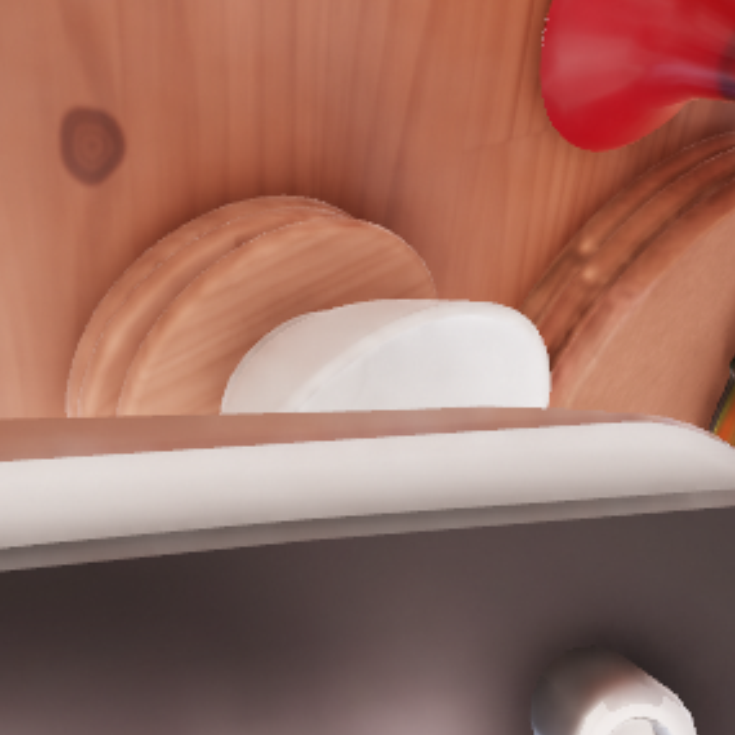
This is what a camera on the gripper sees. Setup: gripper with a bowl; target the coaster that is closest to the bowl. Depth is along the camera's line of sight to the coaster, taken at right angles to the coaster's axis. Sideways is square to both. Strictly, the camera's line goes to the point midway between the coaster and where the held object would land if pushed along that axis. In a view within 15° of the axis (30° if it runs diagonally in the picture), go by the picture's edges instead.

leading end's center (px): [297, 384]
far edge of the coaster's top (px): [369, 466]
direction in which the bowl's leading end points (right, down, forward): [-0.60, -0.49, 0.64]
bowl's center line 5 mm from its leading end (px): [309, 397]
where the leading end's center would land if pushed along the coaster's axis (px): [287, 374]
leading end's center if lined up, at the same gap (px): [307, 402]
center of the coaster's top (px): [298, 391]
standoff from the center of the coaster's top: 4.3 mm
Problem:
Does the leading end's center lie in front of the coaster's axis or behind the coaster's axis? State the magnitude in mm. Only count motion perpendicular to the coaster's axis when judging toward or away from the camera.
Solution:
7.3 mm in front
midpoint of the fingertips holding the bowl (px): [213, 539]
